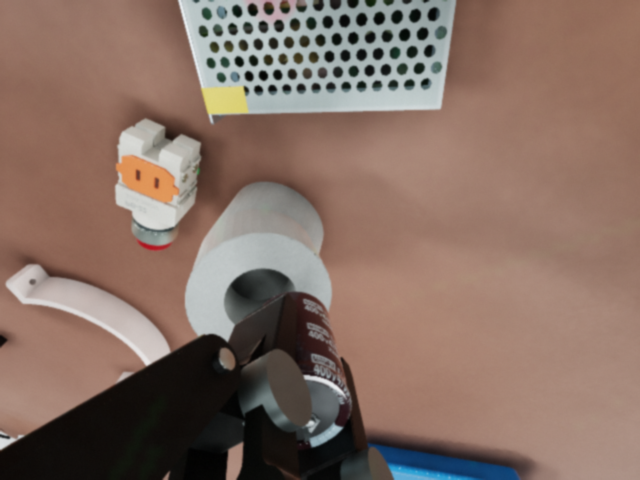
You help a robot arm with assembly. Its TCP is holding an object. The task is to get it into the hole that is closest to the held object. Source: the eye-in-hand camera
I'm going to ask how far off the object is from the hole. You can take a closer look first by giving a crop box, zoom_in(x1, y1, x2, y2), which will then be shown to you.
zoom_in(160, 200, 370, 410)
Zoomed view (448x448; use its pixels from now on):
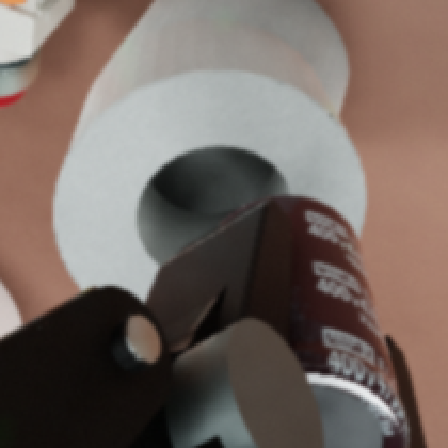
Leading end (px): (283, 261)
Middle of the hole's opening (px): (217, 216)
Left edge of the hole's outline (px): (137, 231)
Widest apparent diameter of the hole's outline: 158 px
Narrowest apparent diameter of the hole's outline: 135 px
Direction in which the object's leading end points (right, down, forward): [-0.12, -0.35, 0.93]
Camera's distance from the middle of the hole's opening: 15.8 cm
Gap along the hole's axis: 16.9 mm
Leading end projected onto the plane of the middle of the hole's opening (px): (273, 218)
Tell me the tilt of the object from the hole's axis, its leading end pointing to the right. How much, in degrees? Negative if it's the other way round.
5
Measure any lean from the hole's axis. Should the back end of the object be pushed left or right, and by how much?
Right, 5°
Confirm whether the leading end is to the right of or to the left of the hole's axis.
Right
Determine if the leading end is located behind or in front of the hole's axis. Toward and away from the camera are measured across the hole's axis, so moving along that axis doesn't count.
Behind
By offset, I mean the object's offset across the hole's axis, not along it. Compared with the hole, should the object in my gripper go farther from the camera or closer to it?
It should go closer to the camera.
